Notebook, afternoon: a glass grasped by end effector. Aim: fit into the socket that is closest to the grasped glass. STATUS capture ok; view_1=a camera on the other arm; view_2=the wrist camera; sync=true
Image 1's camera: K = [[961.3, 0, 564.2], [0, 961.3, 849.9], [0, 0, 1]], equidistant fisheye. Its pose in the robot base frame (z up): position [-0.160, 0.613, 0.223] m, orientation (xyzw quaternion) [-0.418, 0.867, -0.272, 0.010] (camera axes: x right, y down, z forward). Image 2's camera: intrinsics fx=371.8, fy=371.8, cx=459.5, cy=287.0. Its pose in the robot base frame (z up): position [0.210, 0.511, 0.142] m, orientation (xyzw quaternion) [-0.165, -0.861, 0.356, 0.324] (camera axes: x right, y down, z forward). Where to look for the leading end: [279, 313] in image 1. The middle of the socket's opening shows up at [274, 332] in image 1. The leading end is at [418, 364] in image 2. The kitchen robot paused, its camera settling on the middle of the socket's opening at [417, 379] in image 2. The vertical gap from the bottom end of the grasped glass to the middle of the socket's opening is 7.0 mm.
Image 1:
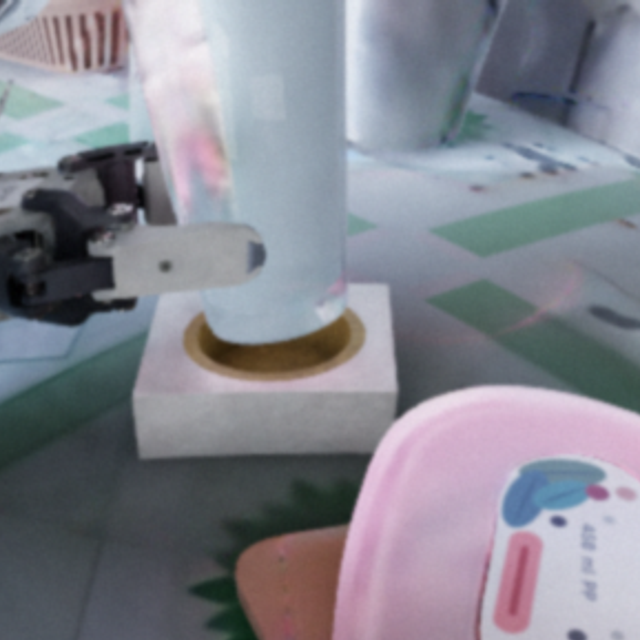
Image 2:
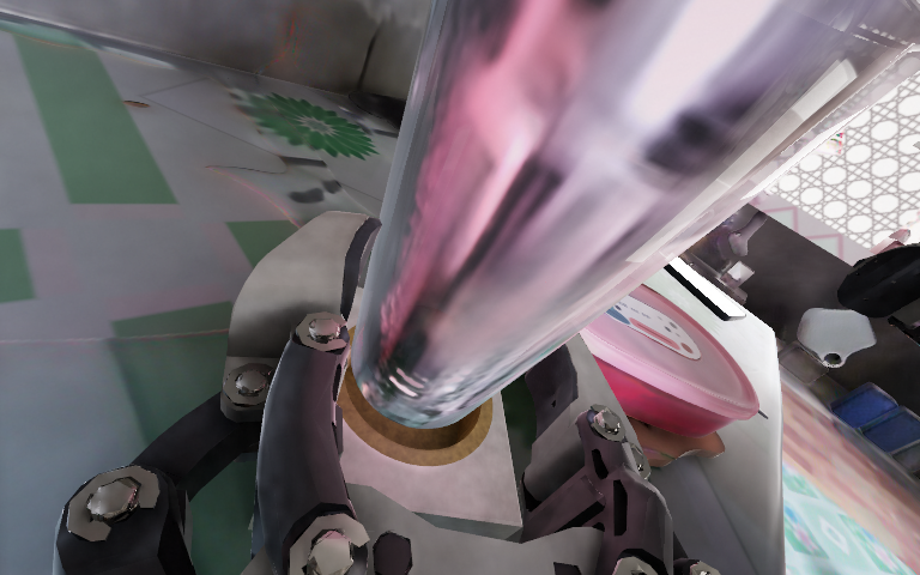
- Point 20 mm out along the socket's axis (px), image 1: [275, 287]
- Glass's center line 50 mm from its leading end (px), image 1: [260, 193]
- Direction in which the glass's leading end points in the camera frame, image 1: [-0.03, 0.52, 0.85]
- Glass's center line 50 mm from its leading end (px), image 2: [470, 283]
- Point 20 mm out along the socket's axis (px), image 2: [437, 347]
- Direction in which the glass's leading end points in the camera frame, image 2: [-0.39, 0.62, 0.68]
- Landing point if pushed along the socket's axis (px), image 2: [411, 374]
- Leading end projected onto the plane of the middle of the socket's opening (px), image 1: [278, 329]

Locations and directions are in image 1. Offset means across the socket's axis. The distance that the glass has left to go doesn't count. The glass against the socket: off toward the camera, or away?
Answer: away

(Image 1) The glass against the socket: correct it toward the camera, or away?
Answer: toward the camera

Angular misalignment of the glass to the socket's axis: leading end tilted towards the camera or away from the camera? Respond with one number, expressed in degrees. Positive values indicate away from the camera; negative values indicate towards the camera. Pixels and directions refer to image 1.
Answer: -4

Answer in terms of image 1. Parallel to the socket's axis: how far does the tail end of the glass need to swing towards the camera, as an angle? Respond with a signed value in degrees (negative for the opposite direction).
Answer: 4

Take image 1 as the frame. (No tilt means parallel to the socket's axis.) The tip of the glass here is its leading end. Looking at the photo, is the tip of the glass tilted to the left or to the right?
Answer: To the right.

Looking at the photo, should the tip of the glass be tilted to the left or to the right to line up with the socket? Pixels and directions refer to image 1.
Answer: To the left.

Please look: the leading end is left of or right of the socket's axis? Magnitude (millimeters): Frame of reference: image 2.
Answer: Left, 2.9 mm

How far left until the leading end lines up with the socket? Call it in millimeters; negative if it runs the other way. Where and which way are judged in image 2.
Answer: -2.9
